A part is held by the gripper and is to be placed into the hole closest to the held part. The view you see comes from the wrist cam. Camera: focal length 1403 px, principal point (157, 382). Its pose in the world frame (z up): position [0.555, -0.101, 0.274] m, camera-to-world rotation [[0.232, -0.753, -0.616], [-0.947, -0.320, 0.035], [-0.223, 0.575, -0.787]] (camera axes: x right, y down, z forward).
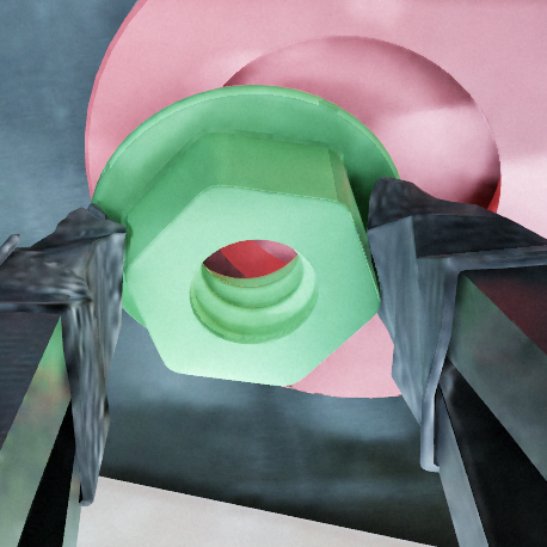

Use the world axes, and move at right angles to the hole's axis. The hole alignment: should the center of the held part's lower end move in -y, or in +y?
-y
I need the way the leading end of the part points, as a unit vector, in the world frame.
[0.00, 0.24, -0.97]
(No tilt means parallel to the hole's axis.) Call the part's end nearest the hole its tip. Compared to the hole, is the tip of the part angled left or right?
Left.
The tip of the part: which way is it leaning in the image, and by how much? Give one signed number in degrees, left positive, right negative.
13.9°
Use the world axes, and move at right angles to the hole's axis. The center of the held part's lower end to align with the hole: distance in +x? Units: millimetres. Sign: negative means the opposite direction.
1.4
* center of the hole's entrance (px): (342, 182)
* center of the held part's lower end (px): (246, 222)
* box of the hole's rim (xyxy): [191, 35, 500, 312]
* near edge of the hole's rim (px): (388, 42)
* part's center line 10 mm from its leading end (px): (252, 275)
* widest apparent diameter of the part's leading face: 316 px
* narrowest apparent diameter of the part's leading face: 264 px
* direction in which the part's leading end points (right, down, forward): [-0.01, -0.64, 0.77]
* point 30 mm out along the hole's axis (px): (306, 323)
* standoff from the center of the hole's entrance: 13.0 mm
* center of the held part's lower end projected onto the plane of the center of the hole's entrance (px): (265, 168)
